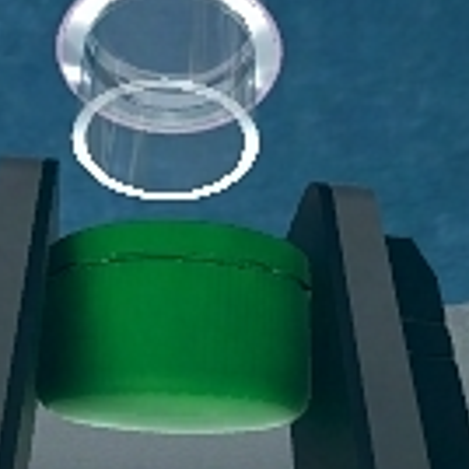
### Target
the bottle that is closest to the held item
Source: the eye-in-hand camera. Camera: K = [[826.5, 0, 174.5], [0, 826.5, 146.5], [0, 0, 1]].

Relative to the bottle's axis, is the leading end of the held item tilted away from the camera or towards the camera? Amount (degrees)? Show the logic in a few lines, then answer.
If it were straight, the held item would be seen about 58° from end-on
It's seen about 73° from end-on
Its back end leans 73 - 58 = 15° away from the camera, so its leading end points towards the camera
Answer: Towards, 15 deg
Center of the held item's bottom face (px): [176, 265]
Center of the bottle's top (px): [165, 144]
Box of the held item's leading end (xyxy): [46, 219, 308, 299]
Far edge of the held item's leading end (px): [174, 299]
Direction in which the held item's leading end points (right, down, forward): [0.03, -0.90, 0.43]
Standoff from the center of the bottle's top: 19.9 mm
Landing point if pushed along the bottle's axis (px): [180, 137]
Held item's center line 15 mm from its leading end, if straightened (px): [173, 386]
